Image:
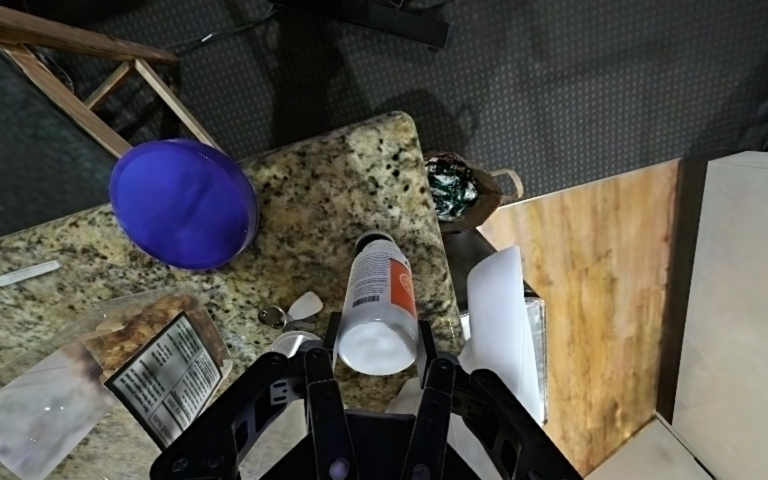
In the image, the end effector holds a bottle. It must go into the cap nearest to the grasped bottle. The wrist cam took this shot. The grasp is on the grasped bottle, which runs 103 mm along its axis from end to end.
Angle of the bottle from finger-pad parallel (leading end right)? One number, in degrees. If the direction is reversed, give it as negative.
-0.4
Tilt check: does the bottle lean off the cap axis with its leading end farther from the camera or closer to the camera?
Closer
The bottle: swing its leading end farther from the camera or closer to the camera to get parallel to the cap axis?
Farther
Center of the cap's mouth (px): (375, 254)
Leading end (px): (381, 257)
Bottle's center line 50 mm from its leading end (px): (380, 292)
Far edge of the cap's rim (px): (375, 271)
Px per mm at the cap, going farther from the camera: 1.0
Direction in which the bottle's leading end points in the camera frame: [0.01, -0.49, 0.87]
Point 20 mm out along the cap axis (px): (375, 263)
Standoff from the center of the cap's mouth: 5 mm
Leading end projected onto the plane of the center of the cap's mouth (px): (381, 254)
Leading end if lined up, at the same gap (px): (375, 256)
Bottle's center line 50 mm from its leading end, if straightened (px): (381, 285)
